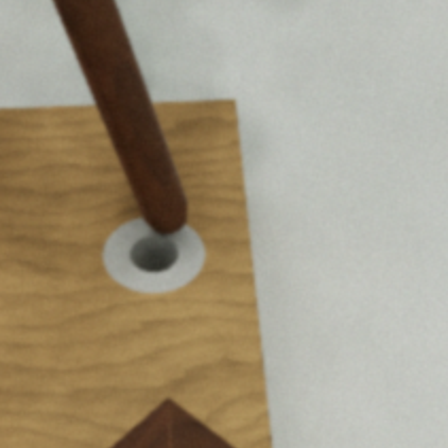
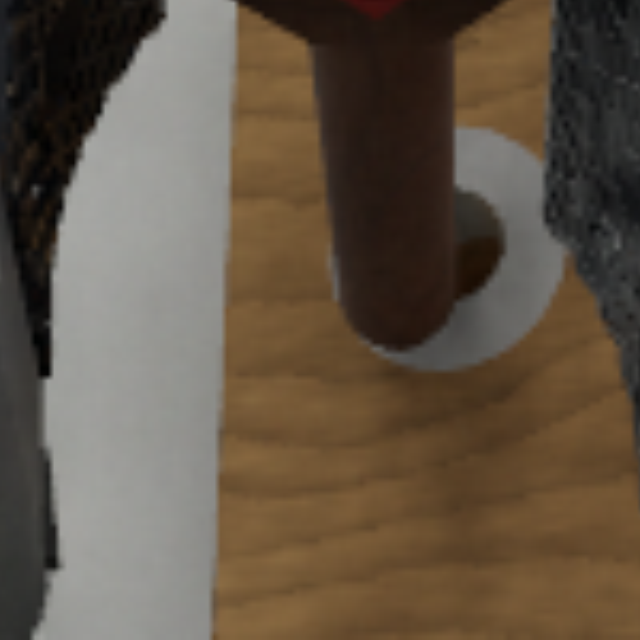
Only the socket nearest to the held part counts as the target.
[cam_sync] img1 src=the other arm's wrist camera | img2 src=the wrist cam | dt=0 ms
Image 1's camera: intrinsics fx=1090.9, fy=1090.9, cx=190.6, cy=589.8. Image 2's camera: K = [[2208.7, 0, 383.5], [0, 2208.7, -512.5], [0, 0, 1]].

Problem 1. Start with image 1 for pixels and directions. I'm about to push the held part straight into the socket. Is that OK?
No. Swing the held part's rear end 15.2° to the right, pivoting on its bottom. Shift the held part 4 mm to the left and 7 mm toward the viewer. Then push it straight in.
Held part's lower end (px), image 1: [169, 221]
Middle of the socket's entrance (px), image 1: [154, 254]
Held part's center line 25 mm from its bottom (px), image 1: [137, 137]
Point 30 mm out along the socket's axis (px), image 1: [149, 150]
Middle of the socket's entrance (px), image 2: [447, 244]
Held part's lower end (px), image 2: [398, 305]
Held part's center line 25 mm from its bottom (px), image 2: [391, 198]
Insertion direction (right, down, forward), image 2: [0.29, 0.62, 0.73]
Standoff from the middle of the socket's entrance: 3 mm
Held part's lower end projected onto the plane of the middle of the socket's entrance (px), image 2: [408, 318]
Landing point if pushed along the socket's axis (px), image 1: [170, 232]
